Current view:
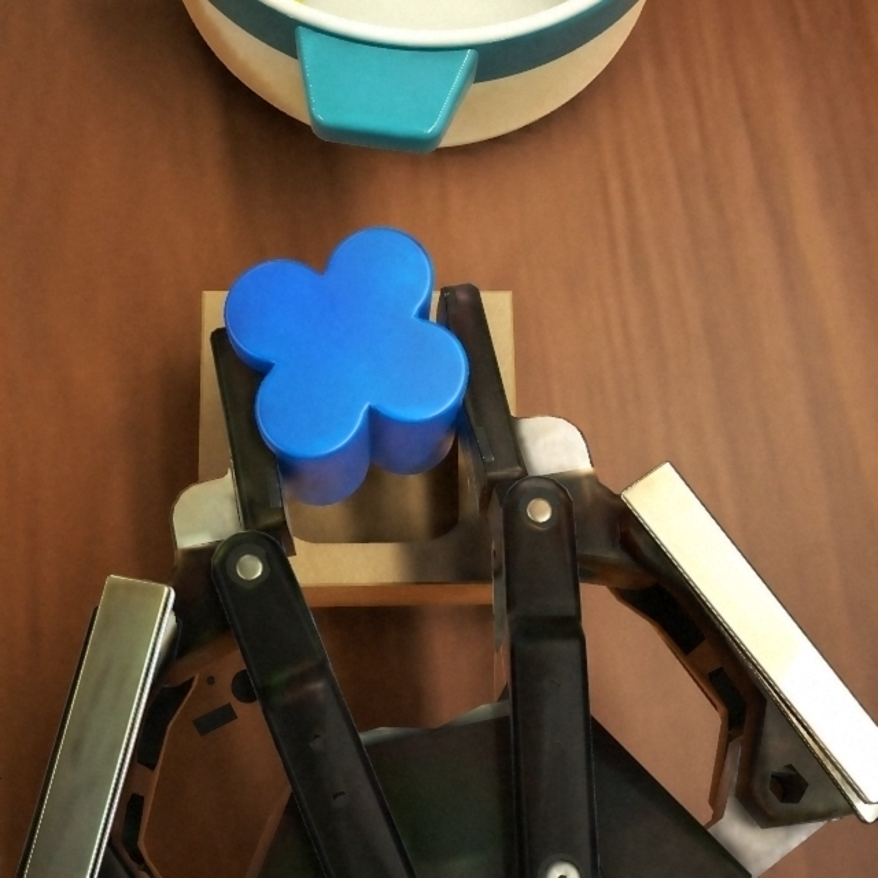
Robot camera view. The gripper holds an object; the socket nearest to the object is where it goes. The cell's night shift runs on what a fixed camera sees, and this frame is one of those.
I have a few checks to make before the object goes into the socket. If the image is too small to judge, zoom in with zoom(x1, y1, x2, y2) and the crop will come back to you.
zoom(120, 190, 630, 700)
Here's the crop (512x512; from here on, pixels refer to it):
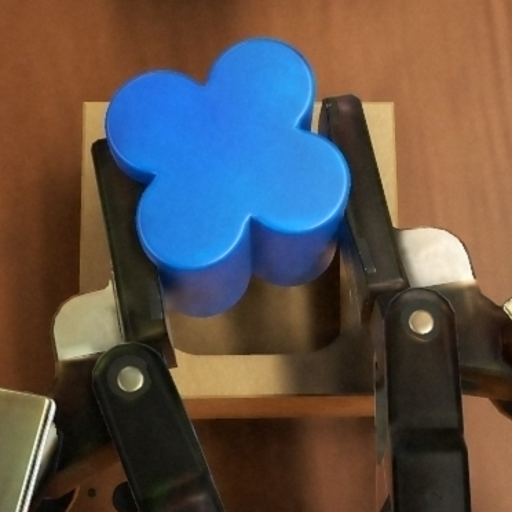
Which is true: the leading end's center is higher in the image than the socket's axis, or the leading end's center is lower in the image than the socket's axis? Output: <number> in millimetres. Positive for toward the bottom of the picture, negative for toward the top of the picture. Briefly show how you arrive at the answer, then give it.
Leading end at (231, 216), socket at (251, 259)
Gap along the axis ≈ 4.2 mm
Pushed straight in, it lands at (231, 221)
Its miss has a component of 37.7 px toward the top of the picture
Scale that way ≈ 4.95 px/mm
Offset = 37.7 / 4.95 = 7.6 mm
Answer: -7.6
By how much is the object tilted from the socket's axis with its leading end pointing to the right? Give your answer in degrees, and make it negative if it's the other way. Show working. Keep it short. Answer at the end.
Leading end at (231, 216)
30 mm back along its center line: (228, 169)
If it were straight, that would be at (230, 172)
The difference has a component of 1.4 px to the left
At about 5.85 px/mm, that's 1.4 / 5.85 = 0.2 mm
Its upper end leans asin(0.2 / 30) = 0° that way
Answer: 0
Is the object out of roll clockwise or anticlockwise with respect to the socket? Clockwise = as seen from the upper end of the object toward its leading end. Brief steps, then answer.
Across its leading end, its midline runs from (142, 247) to (319, 186)
Matched to the socket, that would run from (137, 217) to (324, 215)
So it's rolled about 19° anticlockwise
Answer: anticlockwise
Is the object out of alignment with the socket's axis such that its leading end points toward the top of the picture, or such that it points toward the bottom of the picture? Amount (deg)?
down, 1°
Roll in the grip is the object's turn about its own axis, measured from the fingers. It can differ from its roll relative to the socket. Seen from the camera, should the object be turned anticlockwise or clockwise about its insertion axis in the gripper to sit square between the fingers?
Clockwise
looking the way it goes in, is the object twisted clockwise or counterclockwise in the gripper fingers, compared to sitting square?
counterclockwise
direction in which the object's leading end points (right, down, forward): [-0.05, 0.24, 0.97]
